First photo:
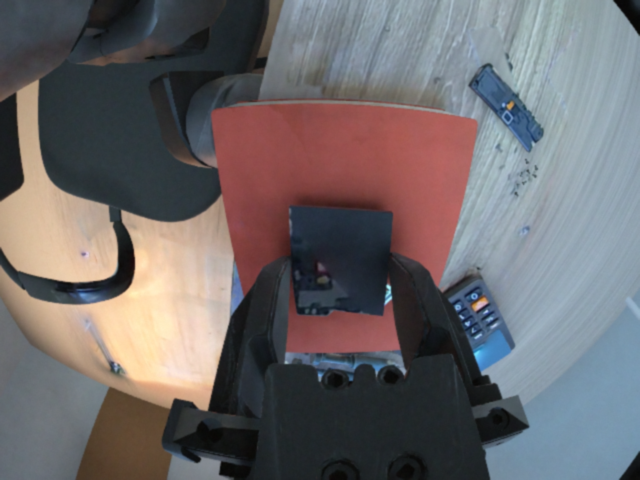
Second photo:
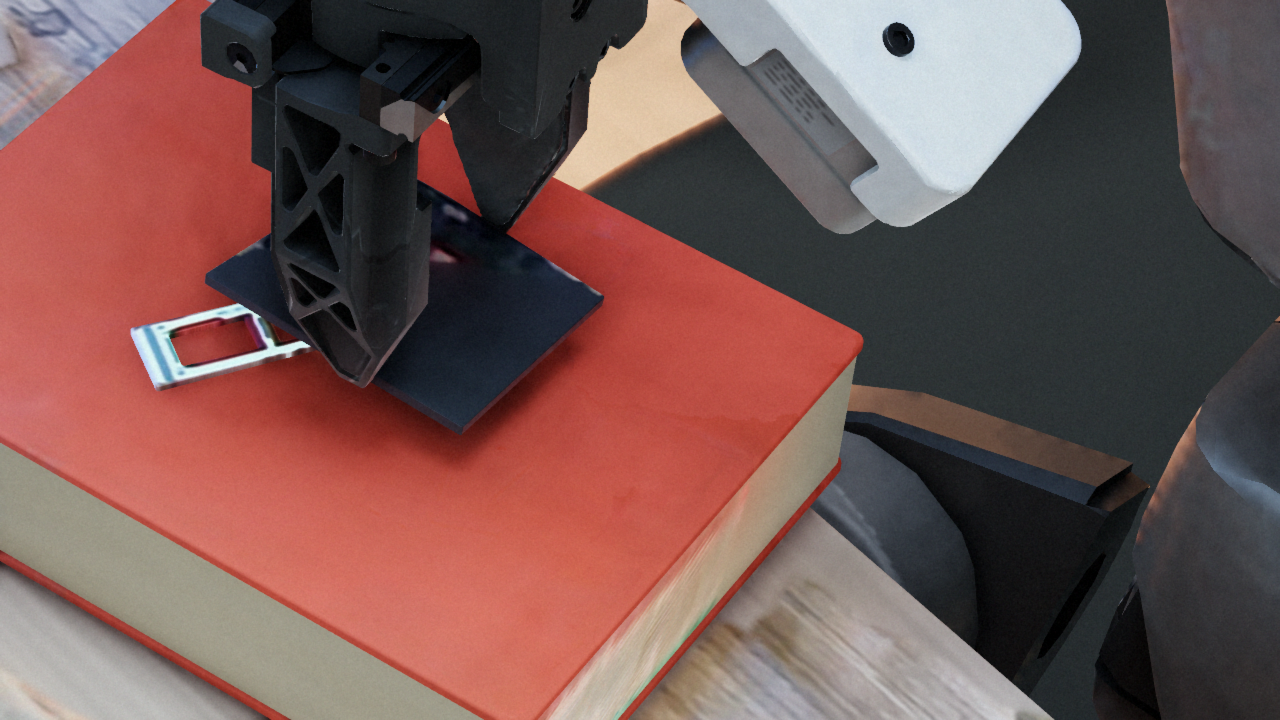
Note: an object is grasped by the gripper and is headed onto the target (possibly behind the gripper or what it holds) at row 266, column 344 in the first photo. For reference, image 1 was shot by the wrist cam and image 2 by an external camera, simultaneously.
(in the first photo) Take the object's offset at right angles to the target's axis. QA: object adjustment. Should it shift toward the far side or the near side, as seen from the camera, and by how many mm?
Far side, 12.4 mm

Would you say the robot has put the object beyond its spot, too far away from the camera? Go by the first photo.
No

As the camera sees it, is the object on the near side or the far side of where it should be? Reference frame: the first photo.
the near side

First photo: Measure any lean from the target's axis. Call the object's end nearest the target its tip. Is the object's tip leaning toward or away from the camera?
It's leaning away from the camera.

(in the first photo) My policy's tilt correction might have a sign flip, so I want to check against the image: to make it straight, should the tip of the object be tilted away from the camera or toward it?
The tip should be tilted toward the camera.

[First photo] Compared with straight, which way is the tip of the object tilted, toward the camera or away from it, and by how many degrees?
Away from the camera, 6°

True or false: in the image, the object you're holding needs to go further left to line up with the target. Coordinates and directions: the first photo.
False

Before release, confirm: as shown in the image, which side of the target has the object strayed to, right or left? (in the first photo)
Left
